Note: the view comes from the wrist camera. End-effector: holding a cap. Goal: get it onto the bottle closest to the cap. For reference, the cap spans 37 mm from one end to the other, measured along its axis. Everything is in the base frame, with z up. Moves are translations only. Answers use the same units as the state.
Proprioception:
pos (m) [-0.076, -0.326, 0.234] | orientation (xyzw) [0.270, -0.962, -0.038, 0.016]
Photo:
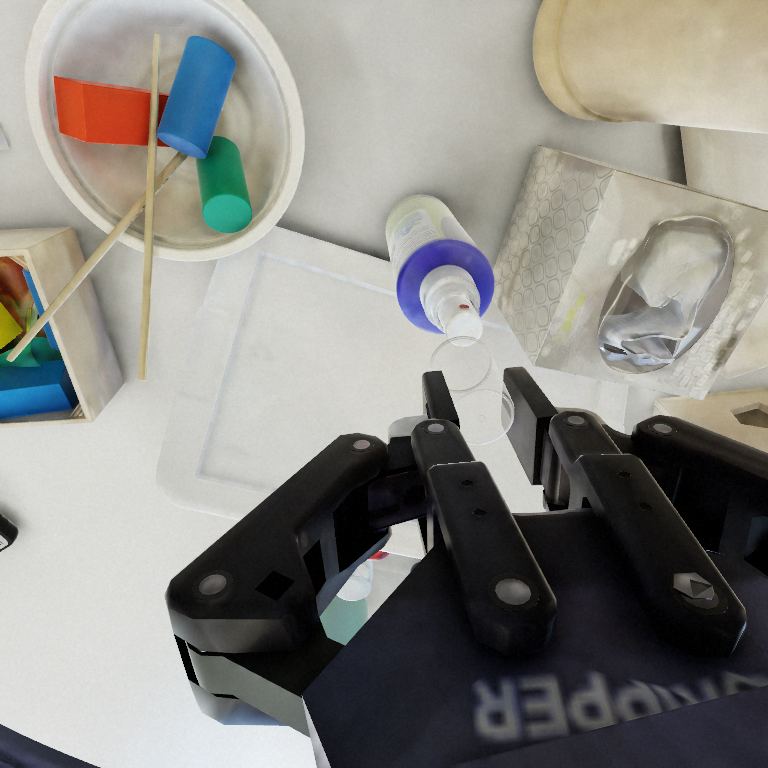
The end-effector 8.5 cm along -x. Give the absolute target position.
[-0.161, -0.326, 0.234]
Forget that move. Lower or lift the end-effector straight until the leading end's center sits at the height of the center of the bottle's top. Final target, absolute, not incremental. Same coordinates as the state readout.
[-0.076, -0.326, 0.201]
